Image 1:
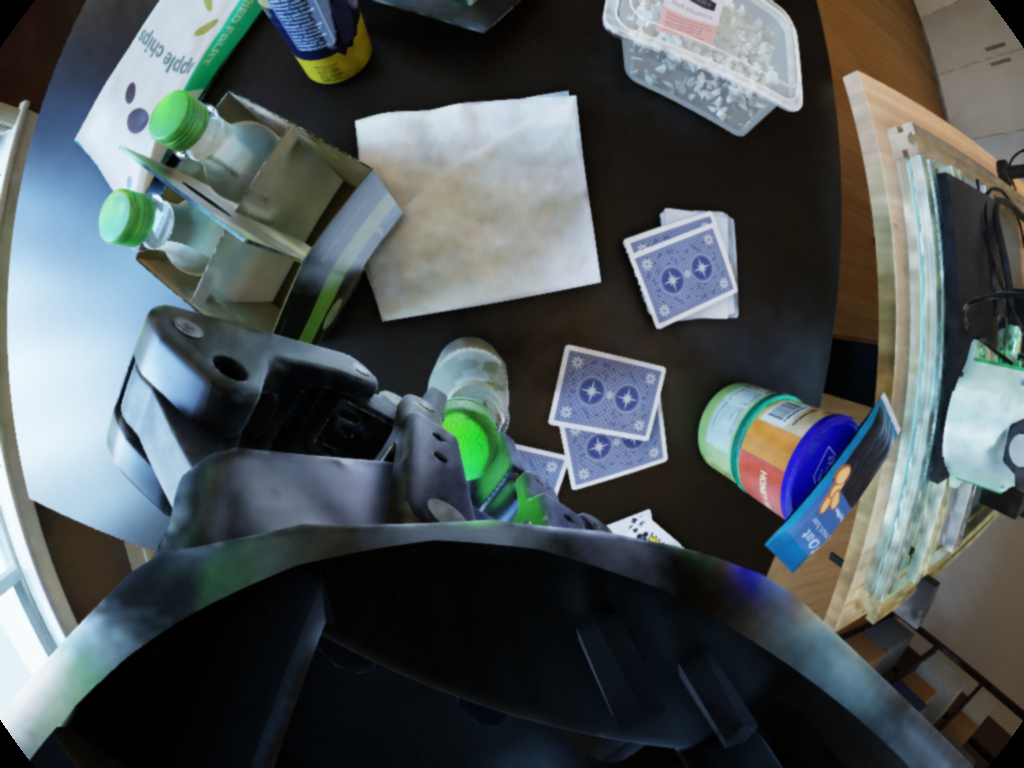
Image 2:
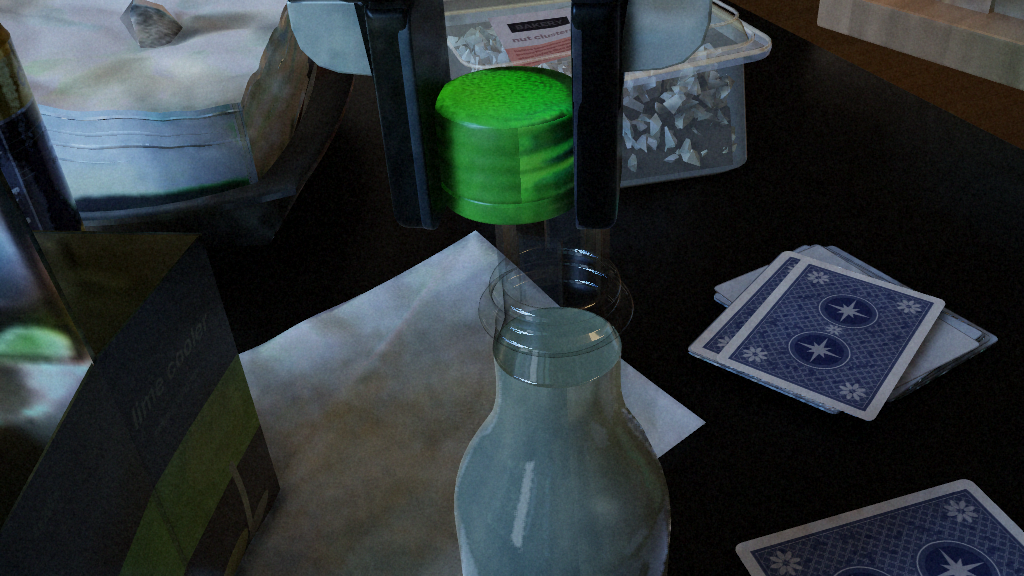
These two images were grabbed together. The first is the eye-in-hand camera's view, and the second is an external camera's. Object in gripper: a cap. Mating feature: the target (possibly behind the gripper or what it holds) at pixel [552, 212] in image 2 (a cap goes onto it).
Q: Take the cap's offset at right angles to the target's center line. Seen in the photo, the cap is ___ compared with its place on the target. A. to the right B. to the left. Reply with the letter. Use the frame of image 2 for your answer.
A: B

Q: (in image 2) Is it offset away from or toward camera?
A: Toward

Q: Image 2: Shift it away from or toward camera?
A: Away
